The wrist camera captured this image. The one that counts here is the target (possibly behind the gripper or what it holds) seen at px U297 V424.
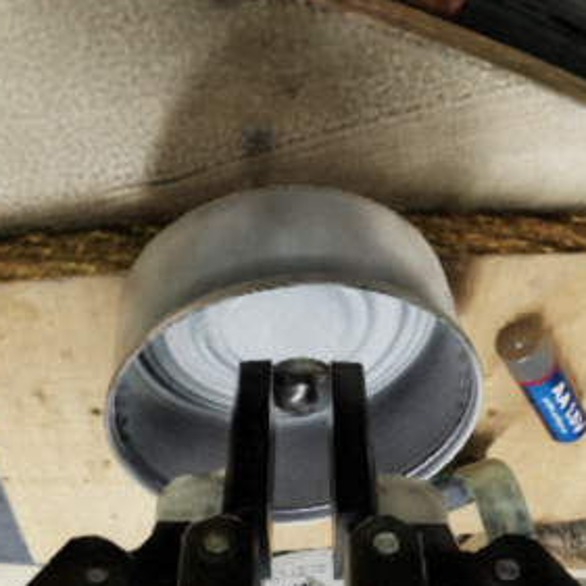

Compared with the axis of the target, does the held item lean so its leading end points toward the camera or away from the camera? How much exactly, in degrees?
away, 2 deg
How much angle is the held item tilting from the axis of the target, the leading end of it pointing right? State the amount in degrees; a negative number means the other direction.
+6
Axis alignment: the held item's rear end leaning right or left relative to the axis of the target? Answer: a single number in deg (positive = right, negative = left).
-6
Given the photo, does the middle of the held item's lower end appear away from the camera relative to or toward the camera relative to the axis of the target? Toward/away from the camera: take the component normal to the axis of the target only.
toward
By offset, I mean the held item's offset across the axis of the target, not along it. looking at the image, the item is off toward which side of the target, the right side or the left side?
the right side
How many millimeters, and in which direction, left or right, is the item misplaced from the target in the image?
2.2 mm, right
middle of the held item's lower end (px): (301, 381)
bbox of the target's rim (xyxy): [109, 288, 476, 519]
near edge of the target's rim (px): (277, 289)
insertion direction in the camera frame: [-0.14, -0.78, 0.61]
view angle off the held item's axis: 48 deg
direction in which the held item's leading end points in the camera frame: [-0.03, -0.77, 0.64]
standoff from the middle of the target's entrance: 5.1 mm
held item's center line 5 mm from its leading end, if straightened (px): (304, 401)
